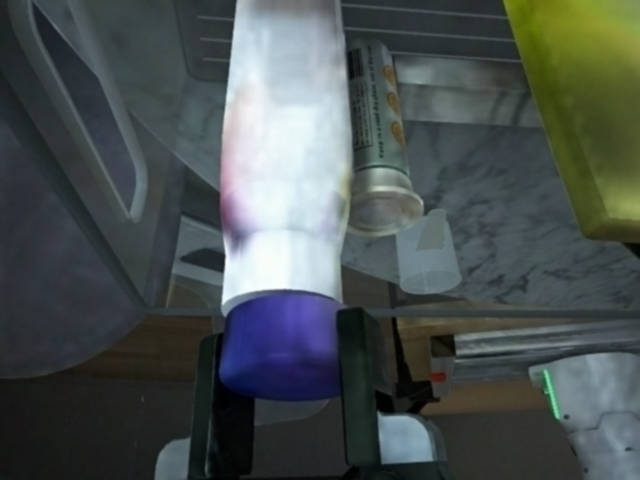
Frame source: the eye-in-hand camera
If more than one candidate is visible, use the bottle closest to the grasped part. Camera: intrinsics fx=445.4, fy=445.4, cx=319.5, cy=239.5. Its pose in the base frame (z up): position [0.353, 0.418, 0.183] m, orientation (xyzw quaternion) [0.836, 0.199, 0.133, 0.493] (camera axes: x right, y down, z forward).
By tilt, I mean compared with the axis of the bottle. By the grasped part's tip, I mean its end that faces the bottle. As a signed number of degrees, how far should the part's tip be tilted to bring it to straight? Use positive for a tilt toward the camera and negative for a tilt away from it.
+5°

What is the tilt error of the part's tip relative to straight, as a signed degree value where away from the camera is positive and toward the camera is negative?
+5°

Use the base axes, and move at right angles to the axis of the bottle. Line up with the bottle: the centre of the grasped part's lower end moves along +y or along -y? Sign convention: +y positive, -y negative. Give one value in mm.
-0.8

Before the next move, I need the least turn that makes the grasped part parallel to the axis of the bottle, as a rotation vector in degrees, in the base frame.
[4, 4, 0]

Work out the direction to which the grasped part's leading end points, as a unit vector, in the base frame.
[0.07, -0.07, -1.00]

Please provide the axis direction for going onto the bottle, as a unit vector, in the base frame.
[0.00, 0.00, -1.00]

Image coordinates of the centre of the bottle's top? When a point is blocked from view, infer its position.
(282, 312)

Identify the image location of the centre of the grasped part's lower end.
(293, 322)

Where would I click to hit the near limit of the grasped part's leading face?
(294, 292)

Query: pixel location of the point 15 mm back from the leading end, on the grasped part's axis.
(291, 373)

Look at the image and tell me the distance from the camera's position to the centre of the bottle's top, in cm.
13.5 cm

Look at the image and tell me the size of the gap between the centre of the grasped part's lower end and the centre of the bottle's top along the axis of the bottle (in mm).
3.2 mm

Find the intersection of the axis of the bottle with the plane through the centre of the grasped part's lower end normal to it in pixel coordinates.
(282, 322)

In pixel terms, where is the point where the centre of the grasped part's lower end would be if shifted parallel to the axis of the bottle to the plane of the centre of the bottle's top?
(293, 312)

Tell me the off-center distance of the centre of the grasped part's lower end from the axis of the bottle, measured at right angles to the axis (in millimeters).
3.1 mm
